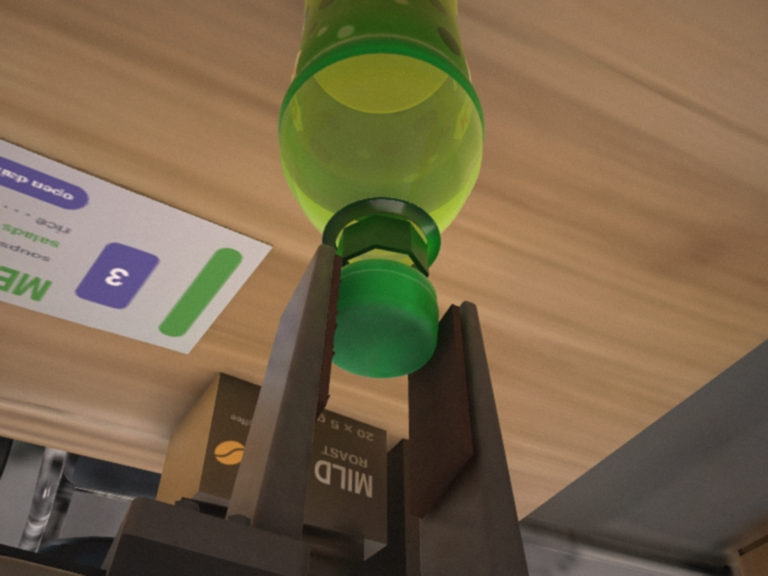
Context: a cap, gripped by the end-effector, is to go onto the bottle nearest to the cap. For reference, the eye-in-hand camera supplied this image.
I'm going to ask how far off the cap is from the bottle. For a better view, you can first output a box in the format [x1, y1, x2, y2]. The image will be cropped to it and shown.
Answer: [280, 210, 430, 360]
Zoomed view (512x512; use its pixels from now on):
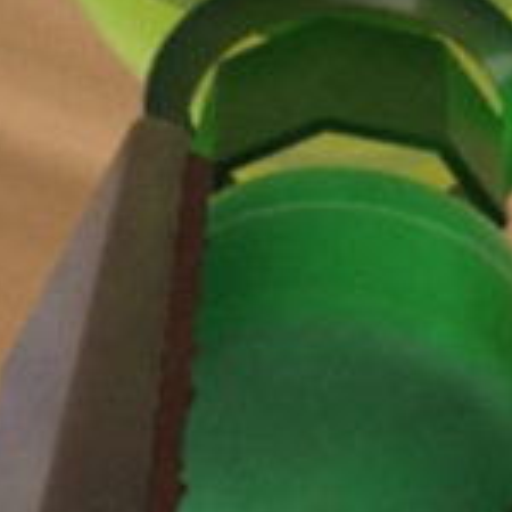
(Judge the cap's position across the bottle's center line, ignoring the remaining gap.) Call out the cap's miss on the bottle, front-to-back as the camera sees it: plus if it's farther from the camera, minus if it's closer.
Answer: +2 mm
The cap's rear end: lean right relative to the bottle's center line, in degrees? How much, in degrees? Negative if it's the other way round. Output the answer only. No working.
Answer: -4
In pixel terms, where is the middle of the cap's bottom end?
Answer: (343, 304)
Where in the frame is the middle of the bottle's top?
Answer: (345, 236)
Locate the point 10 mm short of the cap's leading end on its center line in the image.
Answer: (333, 405)
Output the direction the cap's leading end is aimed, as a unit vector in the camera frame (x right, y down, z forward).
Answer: [0.07, -0.72, 0.69]
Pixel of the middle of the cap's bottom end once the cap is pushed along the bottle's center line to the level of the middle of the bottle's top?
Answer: (343, 254)
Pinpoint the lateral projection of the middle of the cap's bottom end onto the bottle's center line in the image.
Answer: (345, 286)
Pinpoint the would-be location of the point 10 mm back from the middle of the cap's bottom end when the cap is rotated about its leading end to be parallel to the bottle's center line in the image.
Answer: (343, 405)
